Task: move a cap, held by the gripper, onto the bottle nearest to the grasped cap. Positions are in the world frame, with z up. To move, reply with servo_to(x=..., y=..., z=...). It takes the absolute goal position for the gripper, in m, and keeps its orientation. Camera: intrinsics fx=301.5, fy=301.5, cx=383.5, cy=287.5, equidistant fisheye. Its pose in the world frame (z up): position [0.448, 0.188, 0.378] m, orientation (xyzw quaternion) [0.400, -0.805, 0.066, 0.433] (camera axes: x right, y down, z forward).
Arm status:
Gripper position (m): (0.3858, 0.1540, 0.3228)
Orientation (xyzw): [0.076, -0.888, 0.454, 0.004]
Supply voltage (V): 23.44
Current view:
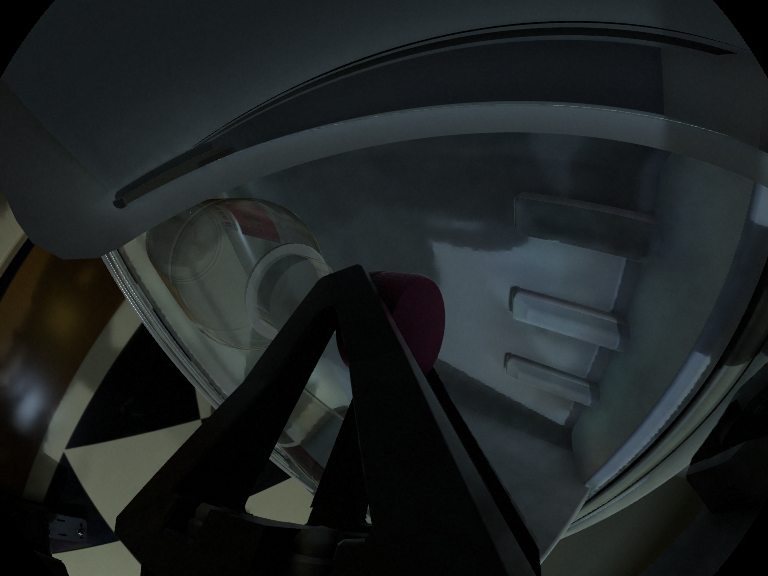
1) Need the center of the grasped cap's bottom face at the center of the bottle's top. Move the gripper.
servo_to(x=0.3968, y=0.1615, z=0.3075)
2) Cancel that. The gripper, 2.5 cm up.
servo_to(x=0.3858, y=0.1540, z=0.3478)
